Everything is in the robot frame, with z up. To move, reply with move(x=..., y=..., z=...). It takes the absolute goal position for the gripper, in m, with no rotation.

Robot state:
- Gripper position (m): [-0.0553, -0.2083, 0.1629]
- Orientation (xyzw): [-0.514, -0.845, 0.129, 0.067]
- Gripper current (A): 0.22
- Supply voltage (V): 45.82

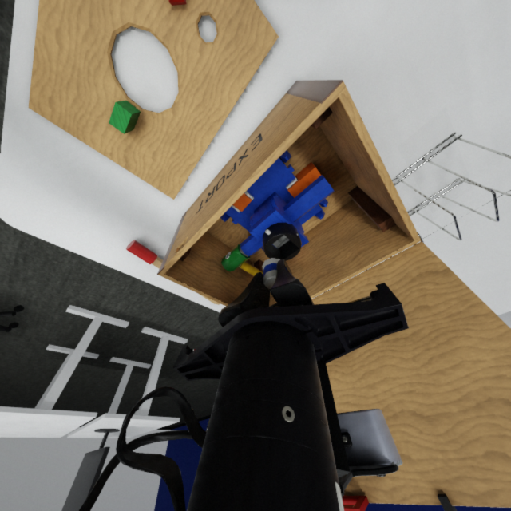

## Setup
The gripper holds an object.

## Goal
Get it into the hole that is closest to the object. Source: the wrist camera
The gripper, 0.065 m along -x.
move(x=-0.1203, y=-0.2083, z=0.1629)
